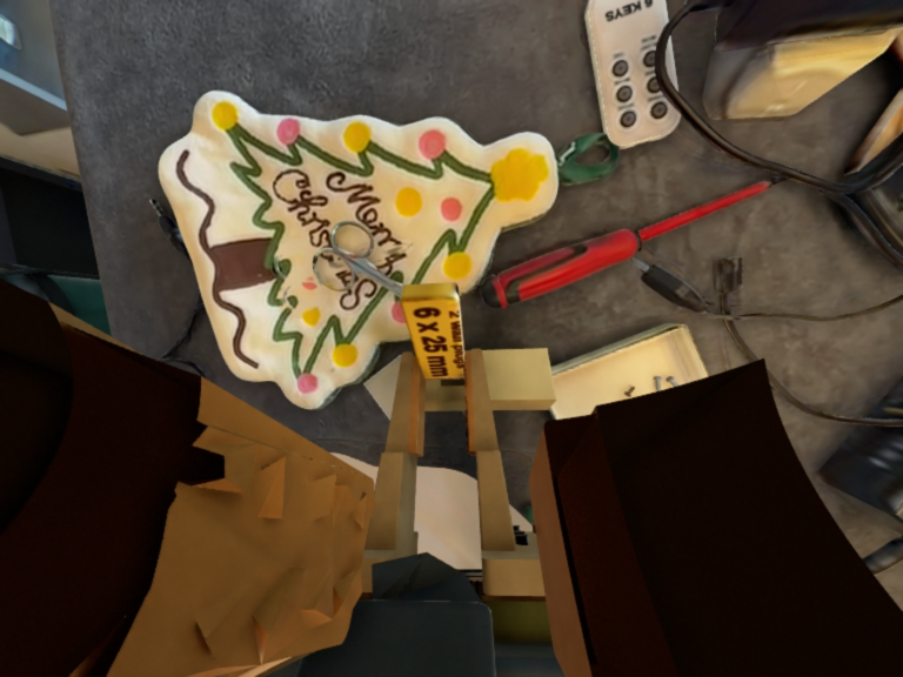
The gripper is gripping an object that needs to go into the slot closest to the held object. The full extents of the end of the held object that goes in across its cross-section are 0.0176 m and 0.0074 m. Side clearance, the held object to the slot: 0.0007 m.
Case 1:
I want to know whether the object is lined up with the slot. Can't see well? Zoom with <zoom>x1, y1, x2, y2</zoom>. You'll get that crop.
<zoom>370, 240, 550, 420</zoom>
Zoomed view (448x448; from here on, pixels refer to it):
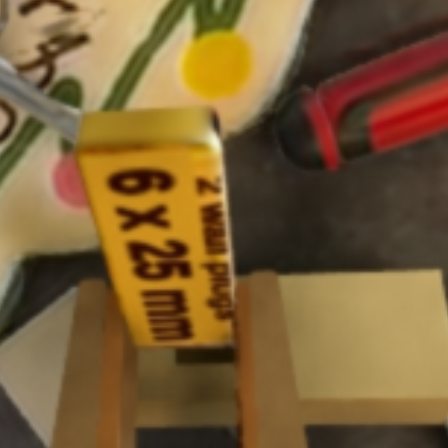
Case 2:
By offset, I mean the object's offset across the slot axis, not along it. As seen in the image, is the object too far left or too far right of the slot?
Too far left
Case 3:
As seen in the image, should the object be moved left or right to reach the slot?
Right
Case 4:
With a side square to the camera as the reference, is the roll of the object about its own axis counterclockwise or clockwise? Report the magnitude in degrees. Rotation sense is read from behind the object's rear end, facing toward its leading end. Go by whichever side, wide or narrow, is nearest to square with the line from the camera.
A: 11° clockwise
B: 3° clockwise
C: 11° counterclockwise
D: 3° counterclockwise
A
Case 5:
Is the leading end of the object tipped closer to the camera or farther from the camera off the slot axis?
Closer
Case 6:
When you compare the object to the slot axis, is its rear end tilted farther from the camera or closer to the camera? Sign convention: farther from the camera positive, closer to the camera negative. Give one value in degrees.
12
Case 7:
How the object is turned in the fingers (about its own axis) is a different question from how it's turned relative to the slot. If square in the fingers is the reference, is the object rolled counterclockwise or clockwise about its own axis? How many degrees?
1° clockwise
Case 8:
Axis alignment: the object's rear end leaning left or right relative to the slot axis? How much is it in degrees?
3° right
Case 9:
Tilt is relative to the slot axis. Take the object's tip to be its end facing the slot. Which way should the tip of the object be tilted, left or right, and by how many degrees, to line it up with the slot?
Right, 3 degrees
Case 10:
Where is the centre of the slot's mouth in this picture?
(219, 340)
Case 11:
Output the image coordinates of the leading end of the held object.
(184, 331)
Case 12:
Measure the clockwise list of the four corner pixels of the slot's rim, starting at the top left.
(167, 318), (272, 315), (274, 363), (165, 365)
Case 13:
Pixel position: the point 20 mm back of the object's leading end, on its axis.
(170, 250)
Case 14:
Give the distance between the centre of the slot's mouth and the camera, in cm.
11.6 cm
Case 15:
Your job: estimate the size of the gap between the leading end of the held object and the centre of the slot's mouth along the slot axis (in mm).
9.6
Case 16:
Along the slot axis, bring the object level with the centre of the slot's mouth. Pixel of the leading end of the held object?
(191, 352)
